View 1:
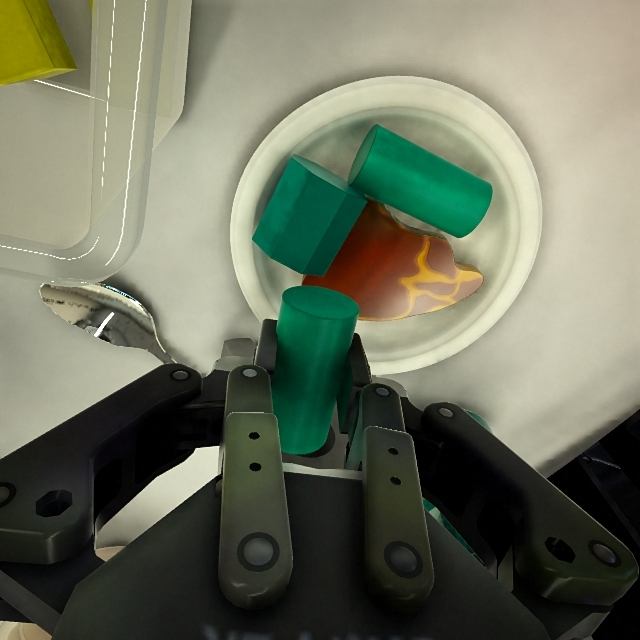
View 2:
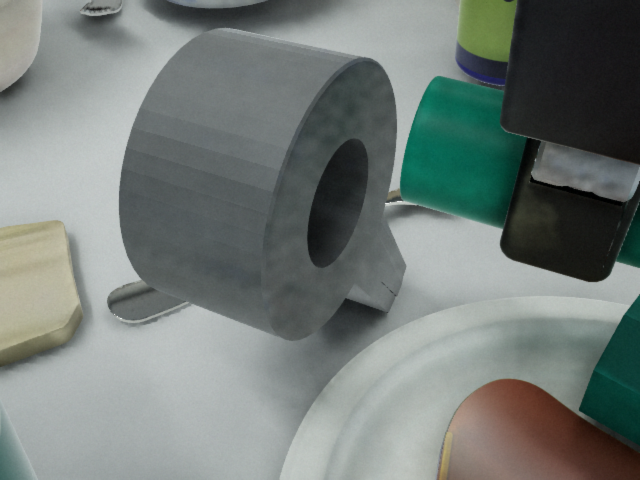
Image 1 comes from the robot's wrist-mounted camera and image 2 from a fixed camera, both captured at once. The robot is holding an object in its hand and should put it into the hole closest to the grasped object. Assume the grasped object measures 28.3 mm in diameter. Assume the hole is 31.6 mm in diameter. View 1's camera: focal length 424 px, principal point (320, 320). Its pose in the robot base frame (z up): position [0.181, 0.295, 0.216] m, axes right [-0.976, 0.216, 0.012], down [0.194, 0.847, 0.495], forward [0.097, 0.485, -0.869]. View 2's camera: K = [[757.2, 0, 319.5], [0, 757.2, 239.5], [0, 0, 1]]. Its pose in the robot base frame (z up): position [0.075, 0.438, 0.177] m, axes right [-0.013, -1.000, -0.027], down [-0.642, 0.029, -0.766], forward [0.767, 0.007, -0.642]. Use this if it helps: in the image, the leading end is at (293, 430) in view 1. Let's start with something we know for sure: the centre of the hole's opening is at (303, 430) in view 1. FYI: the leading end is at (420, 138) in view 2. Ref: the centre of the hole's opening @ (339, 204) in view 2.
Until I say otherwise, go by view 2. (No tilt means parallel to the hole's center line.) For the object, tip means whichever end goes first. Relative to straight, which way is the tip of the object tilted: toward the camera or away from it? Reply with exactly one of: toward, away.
toward

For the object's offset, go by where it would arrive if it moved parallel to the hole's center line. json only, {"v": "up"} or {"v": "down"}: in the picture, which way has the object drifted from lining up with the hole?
{"v": "up"}

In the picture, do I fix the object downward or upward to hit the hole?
Fix it downward in the picture.

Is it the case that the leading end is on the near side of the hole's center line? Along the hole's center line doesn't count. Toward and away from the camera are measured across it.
Yes

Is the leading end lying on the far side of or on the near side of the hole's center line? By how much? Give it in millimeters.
Near side, 4 mm
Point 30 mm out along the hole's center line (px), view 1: (321, 382)
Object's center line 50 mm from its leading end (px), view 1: (316, 324)
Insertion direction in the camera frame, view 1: [-0.28, 0.84, 0.47]
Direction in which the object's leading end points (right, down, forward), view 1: [-0.19, 0.89, 0.42]
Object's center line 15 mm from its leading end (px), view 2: (486, 156)
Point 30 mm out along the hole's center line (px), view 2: (460, 240)
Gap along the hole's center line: 16 mm
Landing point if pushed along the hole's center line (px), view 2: (355, 122)
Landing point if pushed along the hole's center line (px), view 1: (284, 456)

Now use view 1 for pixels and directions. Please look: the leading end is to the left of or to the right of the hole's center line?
Left

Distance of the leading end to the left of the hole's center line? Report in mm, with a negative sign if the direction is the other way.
4
